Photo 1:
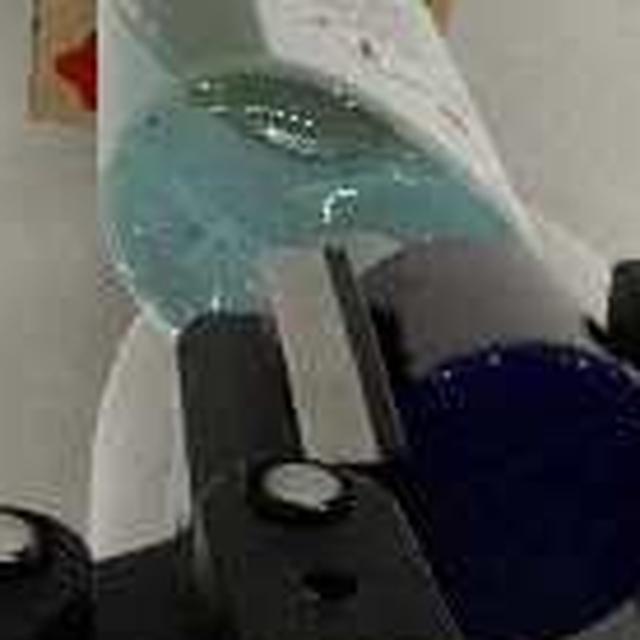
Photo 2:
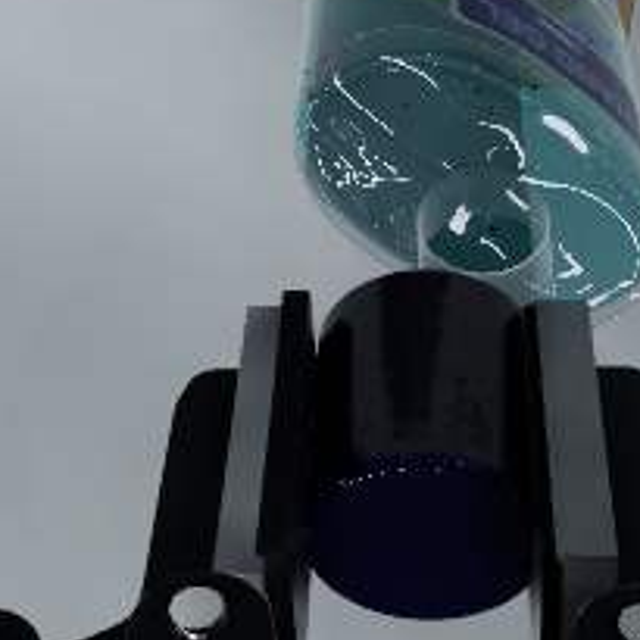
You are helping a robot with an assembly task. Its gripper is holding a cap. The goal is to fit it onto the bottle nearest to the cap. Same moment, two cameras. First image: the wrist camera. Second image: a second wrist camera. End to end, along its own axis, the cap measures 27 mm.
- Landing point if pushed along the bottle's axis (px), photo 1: (420, 274)
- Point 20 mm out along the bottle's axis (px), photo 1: (374, 414)
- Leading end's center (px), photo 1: (453, 372)
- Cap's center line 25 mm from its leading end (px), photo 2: (425, 533)
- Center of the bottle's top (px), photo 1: (347, 308)
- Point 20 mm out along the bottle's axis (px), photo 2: (486, 328)
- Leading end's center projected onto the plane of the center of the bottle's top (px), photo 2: (427, 245)
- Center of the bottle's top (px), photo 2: (481, 221)

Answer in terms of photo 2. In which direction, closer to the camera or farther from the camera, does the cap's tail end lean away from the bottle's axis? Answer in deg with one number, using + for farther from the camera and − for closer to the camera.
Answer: 6

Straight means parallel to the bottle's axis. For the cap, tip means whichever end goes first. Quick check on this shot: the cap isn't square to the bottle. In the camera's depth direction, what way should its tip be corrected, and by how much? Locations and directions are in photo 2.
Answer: Away from the camera, 6°

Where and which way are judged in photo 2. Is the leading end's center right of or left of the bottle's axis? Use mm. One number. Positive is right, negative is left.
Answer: -6.5

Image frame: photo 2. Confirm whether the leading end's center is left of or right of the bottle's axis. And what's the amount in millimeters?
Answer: Left, 6.5 mm
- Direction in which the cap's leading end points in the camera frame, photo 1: [0.01, -0.24, 0.97]

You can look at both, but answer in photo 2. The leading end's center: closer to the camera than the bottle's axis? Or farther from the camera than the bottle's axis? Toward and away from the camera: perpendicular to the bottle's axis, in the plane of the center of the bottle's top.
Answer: Farther
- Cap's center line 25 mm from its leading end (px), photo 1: (514, 498)
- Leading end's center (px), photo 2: (427, 348)
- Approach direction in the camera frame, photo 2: [0.05, -0.48, 0.88]

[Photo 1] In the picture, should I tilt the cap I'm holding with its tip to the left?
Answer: No

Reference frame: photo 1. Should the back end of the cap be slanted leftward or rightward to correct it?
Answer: It should be slanted leftward.
